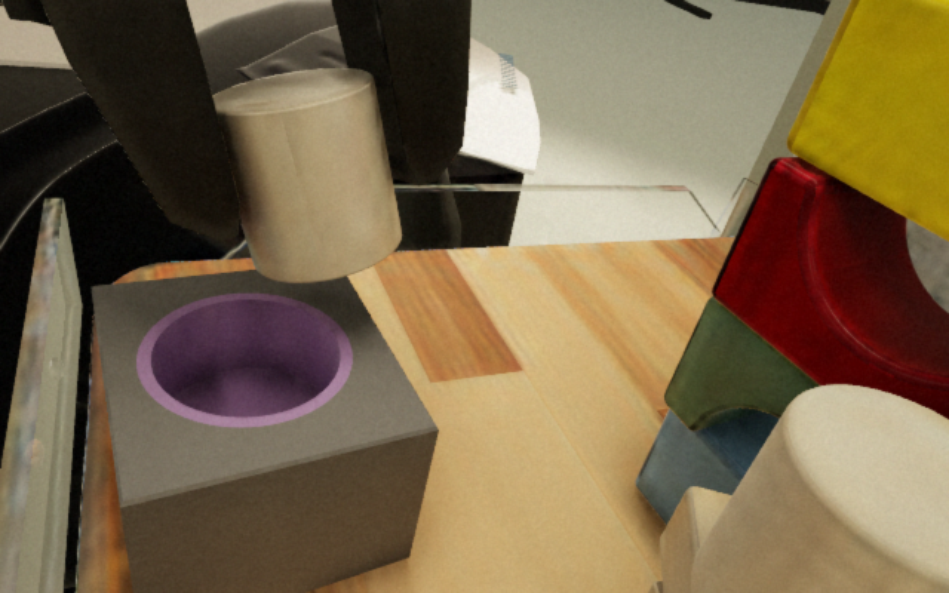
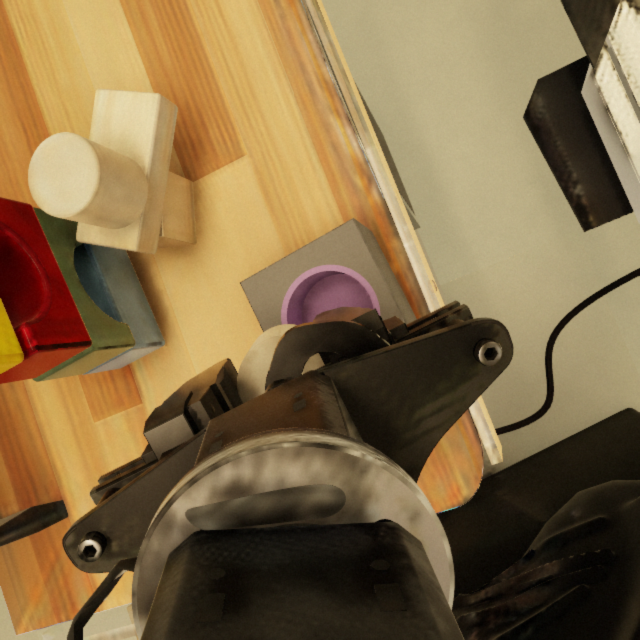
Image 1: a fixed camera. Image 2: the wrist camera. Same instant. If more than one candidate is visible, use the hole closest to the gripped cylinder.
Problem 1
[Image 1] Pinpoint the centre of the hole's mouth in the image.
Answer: [249, 352]

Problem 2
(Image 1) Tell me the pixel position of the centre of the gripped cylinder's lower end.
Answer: [329, 247]

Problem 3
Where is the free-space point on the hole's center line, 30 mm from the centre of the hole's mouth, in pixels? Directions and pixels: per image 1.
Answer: [251, 206]

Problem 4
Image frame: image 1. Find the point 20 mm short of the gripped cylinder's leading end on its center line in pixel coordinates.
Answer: [304, 146]

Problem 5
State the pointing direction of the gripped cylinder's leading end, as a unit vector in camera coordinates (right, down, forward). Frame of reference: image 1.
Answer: [0.11, 0.86, 0.50]

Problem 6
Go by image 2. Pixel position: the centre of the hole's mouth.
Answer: [329, 316]

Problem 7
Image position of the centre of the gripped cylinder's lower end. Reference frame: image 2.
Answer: [288, 365]

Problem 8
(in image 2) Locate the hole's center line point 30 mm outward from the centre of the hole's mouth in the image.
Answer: [304, 317]

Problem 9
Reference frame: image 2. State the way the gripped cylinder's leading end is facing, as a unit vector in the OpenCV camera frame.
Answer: [-0.03, -0.09, 1.00]

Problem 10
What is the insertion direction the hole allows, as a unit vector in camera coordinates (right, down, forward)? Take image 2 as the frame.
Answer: [0.27, -0.02, 0.96]

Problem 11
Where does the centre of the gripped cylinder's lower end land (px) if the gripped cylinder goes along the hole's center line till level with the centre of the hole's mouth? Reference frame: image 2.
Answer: [301, 361]

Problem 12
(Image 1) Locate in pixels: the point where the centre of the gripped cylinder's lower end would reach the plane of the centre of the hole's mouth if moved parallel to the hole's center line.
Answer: [324, 307]

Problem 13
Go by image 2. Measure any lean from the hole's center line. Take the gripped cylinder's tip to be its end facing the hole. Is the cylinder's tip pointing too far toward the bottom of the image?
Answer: No

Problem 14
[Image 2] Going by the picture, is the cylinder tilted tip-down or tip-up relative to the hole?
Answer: tip-up

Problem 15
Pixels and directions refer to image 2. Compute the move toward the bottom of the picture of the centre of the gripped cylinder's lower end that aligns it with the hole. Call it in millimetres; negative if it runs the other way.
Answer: -14.4

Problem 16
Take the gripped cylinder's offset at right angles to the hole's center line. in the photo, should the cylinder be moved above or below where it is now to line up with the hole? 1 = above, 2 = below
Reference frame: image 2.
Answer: 1

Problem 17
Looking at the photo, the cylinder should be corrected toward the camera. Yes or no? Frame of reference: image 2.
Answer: Yes

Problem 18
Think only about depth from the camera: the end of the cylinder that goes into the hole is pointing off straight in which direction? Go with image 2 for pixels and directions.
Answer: Away from the camera

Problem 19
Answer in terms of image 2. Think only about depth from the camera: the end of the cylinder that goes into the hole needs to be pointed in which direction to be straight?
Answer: Toward the camera
